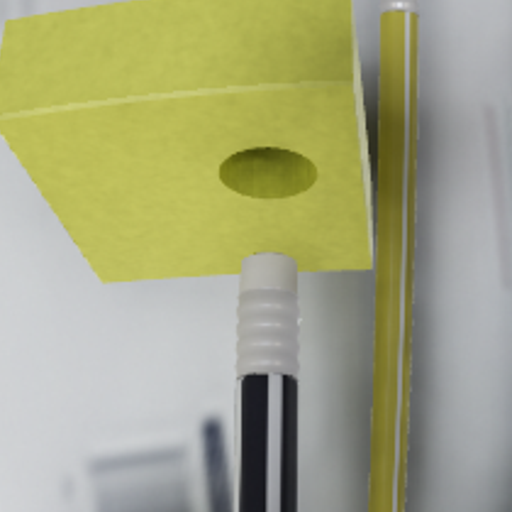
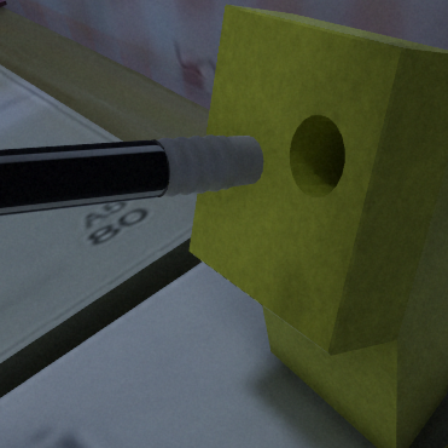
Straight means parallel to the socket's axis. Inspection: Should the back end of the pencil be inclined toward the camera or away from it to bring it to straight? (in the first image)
The back end should be inclined 4° toward the camera.
